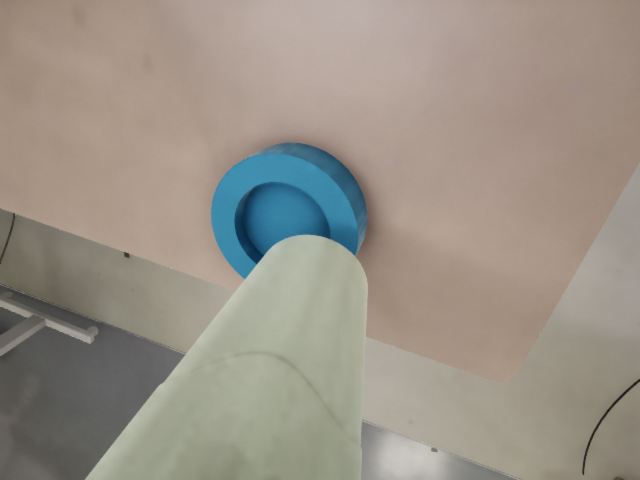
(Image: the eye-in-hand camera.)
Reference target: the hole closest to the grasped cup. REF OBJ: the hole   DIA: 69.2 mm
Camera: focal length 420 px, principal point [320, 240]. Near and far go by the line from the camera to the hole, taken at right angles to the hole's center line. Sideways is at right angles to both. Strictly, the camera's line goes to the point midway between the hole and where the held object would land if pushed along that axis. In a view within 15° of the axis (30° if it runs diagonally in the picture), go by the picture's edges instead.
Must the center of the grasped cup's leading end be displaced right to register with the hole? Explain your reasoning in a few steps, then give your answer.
Leading end at [312, 282], hole at [280, 231]
Gap along the axis ≈ 32.7 mm
Pushed straight in, it lands at [327, 258]
Its miss has a component of 53.1 px right
Scale that way ≈ 1.48 px/mm
Offset = 53.1 / 1.48 = 35.9 mm
=> No
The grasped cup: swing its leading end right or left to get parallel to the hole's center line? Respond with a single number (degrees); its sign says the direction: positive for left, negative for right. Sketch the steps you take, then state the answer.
Leading end at [312, 282]
50 mm back along its center line: [292, 336]
If it were straight, that would be at [283, 331]
The difference has a component of 10.8 px right
At about 1.98 px/mm, that's 10.8 / 1.98 = 5.5 mm
Its rear end leans asin(5.5 / 50) = 6° that way, so its leading end points left
=> -6
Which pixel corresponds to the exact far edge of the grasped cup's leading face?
[285, 315]
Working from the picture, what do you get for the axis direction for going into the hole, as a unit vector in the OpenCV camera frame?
[0.28, -0.41, 0.87]
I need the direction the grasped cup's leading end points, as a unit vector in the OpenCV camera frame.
[0.19, -0.46, 0.87]
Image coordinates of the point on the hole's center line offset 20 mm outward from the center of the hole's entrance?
[269, 243]
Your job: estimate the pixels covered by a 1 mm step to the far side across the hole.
1.3
